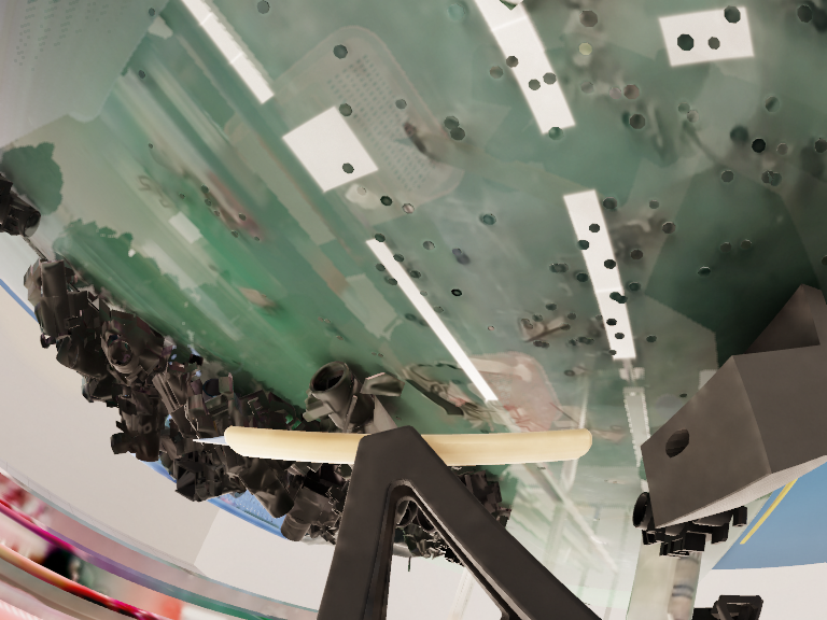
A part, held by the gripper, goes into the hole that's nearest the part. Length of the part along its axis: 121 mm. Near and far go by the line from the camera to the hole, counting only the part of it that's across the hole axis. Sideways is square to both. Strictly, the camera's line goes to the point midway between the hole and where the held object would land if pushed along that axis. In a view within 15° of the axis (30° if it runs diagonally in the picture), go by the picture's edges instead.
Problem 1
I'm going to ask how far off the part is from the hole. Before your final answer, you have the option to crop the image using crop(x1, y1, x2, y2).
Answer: crop(340, 200, 760, 620)
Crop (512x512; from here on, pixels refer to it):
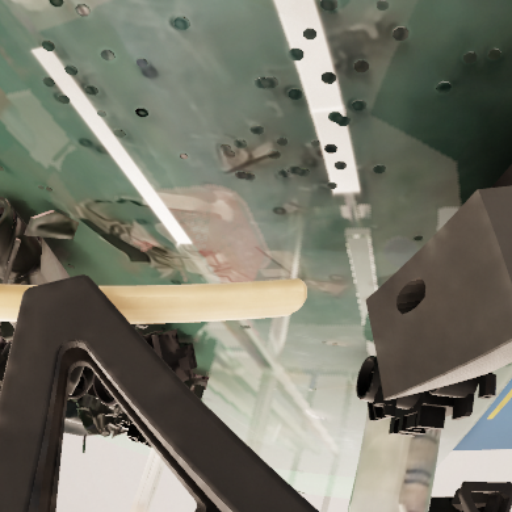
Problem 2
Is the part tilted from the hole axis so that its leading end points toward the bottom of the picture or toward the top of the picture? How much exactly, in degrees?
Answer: 1° down
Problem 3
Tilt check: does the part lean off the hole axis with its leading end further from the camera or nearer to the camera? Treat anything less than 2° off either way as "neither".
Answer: neither
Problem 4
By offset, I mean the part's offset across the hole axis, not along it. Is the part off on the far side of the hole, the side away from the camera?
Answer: No
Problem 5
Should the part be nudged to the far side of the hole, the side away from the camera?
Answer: Yes
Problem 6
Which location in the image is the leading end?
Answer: [299, 297]
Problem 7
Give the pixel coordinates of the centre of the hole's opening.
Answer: [410, 296]
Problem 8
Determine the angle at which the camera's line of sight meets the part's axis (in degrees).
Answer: 71
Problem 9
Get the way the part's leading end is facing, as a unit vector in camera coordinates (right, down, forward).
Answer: [1.00, -0.02, -0.06]
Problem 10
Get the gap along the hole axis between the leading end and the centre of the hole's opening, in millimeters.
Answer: 32.5
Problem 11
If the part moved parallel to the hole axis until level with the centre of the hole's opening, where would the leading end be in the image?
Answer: [414, 282]
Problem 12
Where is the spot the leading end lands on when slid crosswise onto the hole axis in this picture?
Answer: [296, 311]
